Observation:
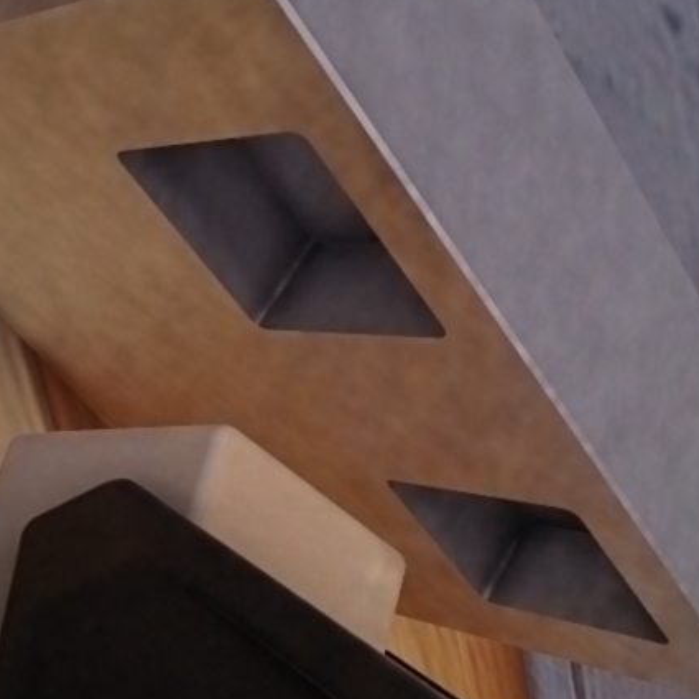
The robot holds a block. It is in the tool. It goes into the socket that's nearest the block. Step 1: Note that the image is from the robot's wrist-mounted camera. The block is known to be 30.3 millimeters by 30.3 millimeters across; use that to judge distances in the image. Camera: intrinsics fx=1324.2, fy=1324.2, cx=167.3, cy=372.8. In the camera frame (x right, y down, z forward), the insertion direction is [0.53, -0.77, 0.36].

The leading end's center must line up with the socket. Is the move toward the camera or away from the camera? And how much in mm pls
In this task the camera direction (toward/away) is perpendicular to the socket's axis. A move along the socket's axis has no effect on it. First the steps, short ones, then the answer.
Leading end at (209, 492), socket at (277, 243)
Gap along the axis ≈ 31.3 mm
Pushed straight in, it lands at (358, 261)
Its miss has a component of 29.4 px toward the camera
Scale that way ≈ 4.42 px/mm
Offset = 29.4 / 4.42 = 6.7 mm
So: Away, 6.7 mm
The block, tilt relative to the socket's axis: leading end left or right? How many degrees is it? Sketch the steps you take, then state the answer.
Leading end at (209, 492)
10 mm back along its center line: (180, 586)
If it were straight, that would be at (156, 574)
The difference has a component of 26.0 px right
At about 10.33 px/mm, that's 26.0 / 10.33 = 2.5 mm
Its back end leans asin(2.5 / 10) = 14° that way, so its leading end points left
So: Left, 14 deg
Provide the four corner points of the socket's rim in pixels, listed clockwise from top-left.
(111, 152), (301, 129), (452, 339), (258, 329)
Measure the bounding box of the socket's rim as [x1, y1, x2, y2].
[111, 129, 452, 339]
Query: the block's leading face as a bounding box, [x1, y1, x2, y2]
[7, 417, 415, 558]
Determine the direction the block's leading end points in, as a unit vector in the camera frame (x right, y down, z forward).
[0.30, -0.87, 0.38]
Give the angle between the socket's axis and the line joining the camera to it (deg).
62 deg
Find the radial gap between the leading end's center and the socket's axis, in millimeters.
10.9 mm
